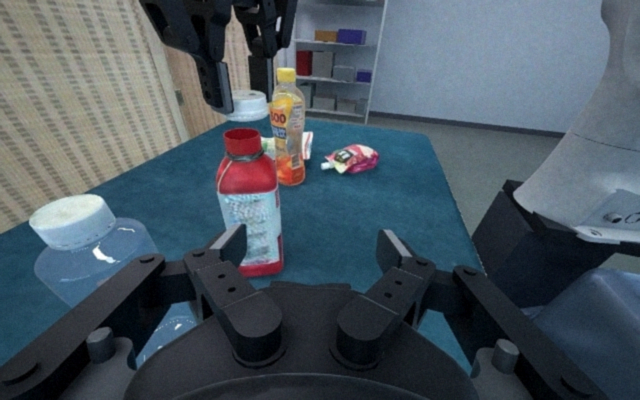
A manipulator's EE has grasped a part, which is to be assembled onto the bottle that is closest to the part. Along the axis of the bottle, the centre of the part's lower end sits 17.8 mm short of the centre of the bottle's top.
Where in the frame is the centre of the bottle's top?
(241, 133)
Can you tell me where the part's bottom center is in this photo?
(245, 114)
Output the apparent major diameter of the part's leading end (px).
45 px
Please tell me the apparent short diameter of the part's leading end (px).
13 px
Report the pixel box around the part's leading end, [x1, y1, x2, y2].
[222, 108, 267, 121]
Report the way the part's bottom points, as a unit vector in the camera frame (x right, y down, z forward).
[-0.04, 0.80, 0.60]
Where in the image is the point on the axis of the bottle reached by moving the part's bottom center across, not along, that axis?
(239, 114)
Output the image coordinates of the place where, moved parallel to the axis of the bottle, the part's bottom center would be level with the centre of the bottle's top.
(248, 133)
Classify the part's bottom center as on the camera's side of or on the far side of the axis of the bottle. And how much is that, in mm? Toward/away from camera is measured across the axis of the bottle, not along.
Unclear from this view: somewhere between 9 mm to the camera's side and 3 mm to the far side. A closer look or another angle would help.
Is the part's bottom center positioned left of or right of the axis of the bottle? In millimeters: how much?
right, 6 mm
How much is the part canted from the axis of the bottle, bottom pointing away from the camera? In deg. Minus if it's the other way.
0.9
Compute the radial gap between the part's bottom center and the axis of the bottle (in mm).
6 mm
